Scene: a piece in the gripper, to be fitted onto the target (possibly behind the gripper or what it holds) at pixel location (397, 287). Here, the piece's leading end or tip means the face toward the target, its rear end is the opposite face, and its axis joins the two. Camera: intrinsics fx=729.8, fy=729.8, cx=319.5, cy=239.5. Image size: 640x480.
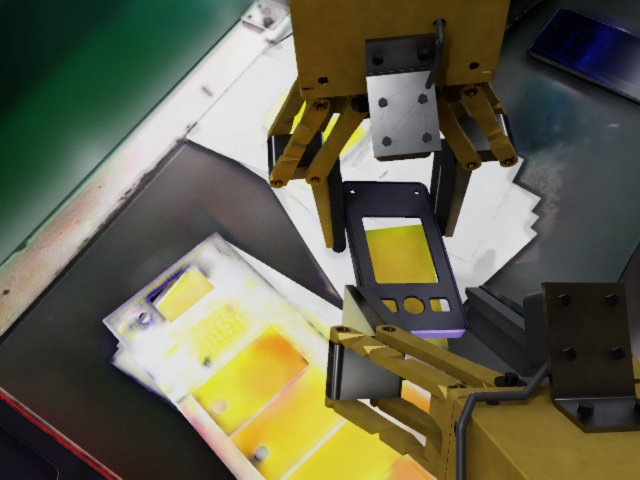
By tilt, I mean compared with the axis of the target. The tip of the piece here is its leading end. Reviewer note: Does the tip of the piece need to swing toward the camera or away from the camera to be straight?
The tip needs to swing 11° away from the camera.
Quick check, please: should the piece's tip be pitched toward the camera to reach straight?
No
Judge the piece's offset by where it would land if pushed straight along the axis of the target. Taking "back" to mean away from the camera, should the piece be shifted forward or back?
forward
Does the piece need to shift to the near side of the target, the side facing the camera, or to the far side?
near
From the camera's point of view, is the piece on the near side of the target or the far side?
The far side.
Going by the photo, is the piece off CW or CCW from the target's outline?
It's off 3° CCW.
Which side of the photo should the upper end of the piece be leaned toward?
The left.
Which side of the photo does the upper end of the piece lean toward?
The right.
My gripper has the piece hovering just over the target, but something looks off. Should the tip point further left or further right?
Further right.
